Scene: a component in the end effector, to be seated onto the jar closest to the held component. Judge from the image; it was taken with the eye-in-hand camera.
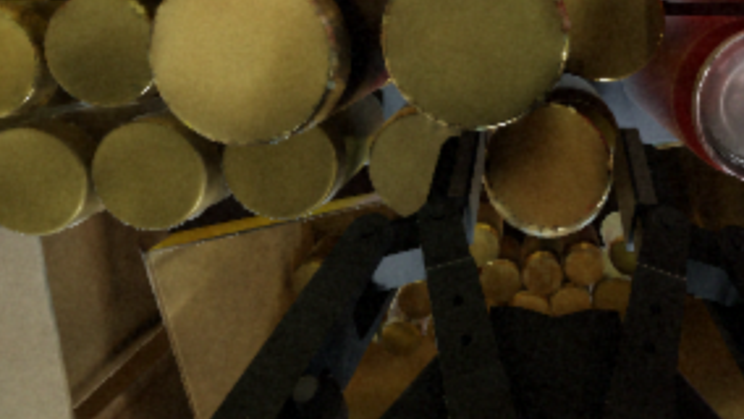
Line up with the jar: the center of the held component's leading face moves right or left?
right

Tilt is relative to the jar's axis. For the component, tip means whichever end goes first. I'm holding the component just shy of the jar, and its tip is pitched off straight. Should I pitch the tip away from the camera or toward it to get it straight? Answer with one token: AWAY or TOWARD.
TOWARD

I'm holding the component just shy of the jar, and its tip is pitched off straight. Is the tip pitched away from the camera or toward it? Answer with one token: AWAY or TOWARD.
AWAY
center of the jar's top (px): [570, 155]
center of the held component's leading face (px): [547, 168]
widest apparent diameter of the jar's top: 102 px
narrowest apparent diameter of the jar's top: 97 px
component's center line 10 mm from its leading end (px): [548, 163]
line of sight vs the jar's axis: 18°
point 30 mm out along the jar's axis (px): [577, 180]
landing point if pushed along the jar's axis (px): [546, 158]
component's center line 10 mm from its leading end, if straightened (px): [548, 177]
